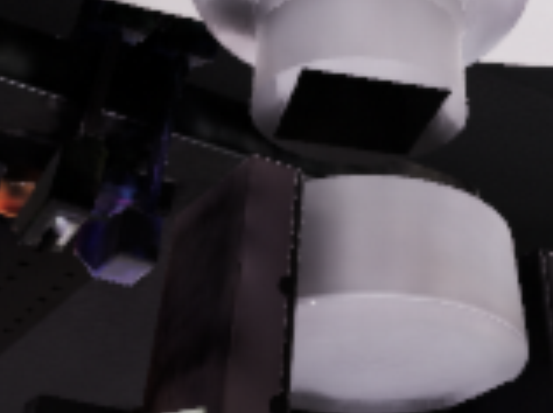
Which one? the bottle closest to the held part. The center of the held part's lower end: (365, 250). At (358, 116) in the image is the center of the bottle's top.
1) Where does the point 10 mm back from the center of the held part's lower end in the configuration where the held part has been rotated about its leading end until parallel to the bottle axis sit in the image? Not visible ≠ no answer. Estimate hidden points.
(365, 329)

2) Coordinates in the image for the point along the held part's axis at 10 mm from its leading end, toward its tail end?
(367, 327)

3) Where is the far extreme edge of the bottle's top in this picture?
(358, 164)

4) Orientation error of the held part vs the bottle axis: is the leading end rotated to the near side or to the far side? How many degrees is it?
far side, 5.5°

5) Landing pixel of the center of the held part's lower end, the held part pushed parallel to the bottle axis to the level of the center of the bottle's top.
(365, 139)

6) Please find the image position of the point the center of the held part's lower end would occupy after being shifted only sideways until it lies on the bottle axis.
(357, 230)

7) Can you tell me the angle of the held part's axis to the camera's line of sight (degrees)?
64.5°

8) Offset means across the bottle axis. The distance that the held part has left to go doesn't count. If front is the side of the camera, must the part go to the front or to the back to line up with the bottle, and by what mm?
To the front, 7.0 mm.

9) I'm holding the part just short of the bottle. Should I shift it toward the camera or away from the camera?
I should shift it toward the camera.

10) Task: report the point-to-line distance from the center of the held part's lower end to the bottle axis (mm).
7.1 mm
